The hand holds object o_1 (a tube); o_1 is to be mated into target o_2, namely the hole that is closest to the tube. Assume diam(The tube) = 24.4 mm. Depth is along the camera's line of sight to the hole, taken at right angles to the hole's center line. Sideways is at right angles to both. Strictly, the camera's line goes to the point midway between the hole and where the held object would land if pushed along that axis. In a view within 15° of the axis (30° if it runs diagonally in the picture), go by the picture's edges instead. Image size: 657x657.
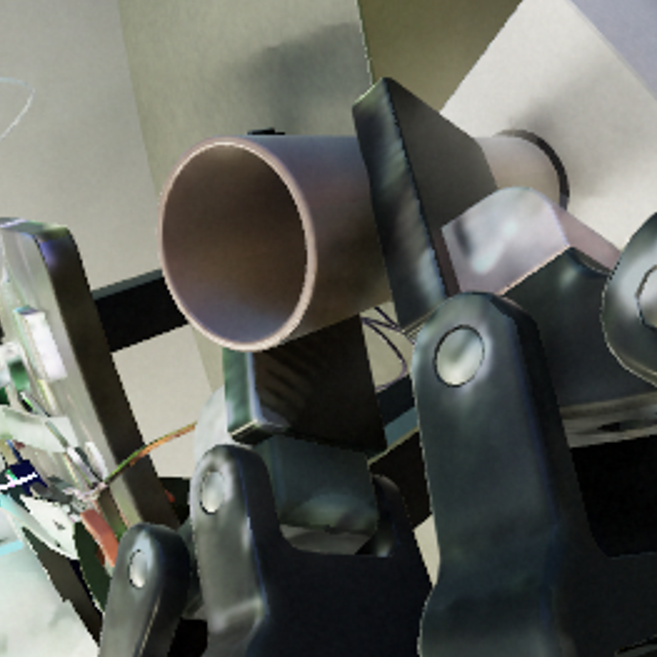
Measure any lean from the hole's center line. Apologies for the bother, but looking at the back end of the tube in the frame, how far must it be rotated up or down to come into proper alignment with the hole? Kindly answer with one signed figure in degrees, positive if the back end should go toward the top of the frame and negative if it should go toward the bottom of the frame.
-5°

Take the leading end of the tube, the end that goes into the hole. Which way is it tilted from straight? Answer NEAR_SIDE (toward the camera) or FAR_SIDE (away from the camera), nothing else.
FAR_SIDE

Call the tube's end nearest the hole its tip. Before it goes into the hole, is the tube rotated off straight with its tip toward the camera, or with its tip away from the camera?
It's rotated with its tip away from the camera.

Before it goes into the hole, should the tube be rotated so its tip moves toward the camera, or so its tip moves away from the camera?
It should be rotated so its tip moves toward the camera.
